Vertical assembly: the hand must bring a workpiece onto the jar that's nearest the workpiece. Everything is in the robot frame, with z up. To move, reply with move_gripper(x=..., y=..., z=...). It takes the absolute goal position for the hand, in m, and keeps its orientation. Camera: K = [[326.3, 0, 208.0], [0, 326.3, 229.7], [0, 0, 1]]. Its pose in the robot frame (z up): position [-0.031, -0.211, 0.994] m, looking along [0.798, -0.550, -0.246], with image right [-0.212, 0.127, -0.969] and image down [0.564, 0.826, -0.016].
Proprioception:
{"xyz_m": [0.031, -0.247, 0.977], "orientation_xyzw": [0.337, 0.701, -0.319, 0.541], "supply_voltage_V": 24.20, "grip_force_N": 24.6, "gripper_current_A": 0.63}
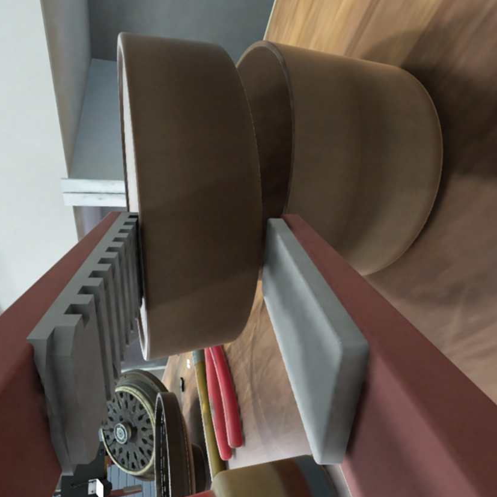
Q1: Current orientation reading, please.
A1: [0.337, 0.701, -0.319, 0.541]
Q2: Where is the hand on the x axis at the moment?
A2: 0.031 m
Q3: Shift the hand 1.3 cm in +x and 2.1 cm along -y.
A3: move_gripper(x=0.044, y=-0.268, z=0.977)
